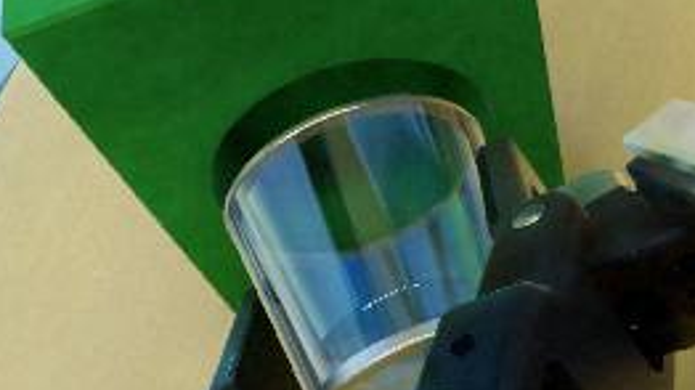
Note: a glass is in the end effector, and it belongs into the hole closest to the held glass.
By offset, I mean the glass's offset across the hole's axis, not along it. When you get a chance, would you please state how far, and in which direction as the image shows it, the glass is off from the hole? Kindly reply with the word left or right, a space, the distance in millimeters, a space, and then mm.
left 1.1 mm
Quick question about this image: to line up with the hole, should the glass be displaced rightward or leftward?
It should be displaced rightward.
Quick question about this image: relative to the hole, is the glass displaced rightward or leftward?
It's displaced leftward.
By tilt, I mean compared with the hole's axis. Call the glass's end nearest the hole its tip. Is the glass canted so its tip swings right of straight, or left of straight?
Left
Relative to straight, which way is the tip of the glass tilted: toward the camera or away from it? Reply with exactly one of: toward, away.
toward
